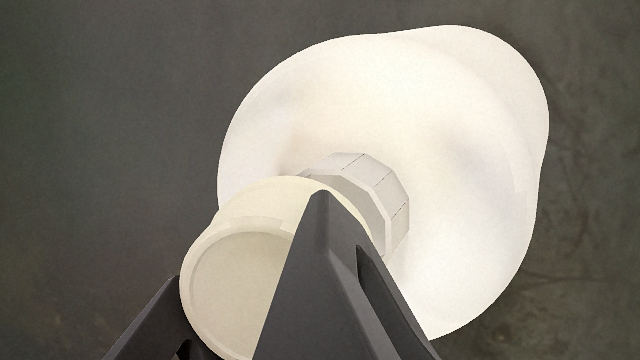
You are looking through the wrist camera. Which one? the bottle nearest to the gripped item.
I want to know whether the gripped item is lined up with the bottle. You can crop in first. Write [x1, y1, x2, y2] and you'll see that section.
[170, 60, 470, 360]
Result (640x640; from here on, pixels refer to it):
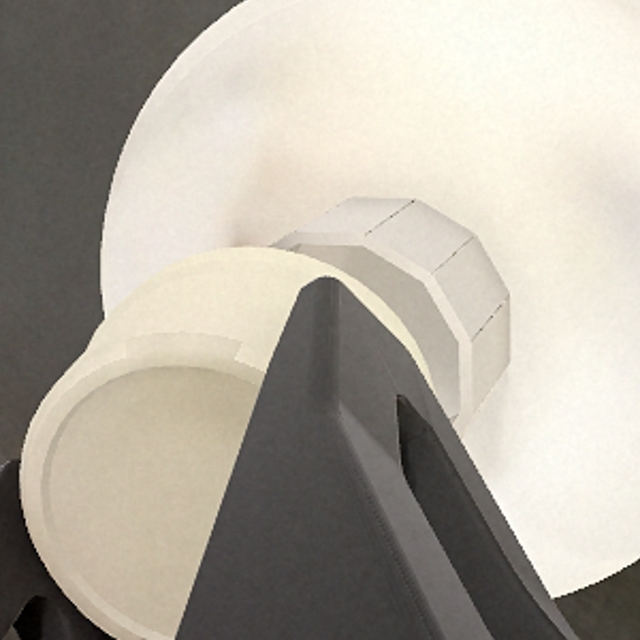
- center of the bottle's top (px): [334, 369]
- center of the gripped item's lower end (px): [261, 412]
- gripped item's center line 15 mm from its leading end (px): [224, 469]
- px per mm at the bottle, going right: 8.5
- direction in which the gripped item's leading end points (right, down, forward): [0.21, -0.29, 0.93]
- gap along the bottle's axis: 0.0033 m
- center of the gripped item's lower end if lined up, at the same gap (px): [325, 378]
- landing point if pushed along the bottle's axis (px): [271, 403]
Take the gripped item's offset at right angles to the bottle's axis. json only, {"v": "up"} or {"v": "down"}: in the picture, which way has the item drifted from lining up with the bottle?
{"v": "down"}
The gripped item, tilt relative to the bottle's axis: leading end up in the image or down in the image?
up
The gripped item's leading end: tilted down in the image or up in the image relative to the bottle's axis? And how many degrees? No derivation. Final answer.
up, 4°
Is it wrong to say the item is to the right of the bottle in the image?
Yes
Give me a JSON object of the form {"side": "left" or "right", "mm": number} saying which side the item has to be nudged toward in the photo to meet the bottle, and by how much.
{"side": "right", "mm": 7.6}
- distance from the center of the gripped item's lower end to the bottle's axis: 0.0090 m
